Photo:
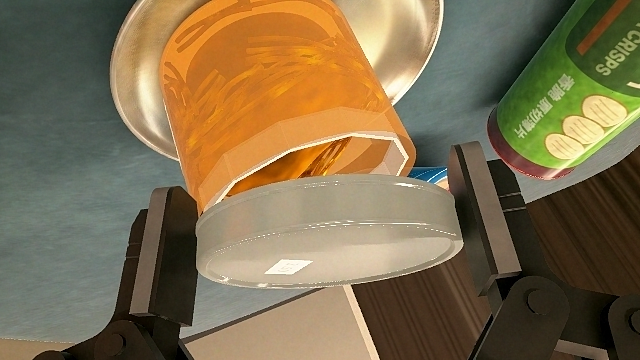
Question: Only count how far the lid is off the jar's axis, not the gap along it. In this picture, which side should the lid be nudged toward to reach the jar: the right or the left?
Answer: It should be nudged toward the left.
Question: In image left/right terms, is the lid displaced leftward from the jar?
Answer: No
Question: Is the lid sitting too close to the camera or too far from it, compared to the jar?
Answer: Too close
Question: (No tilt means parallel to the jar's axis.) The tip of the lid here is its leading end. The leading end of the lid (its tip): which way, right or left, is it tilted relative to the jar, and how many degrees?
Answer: Right, 15°
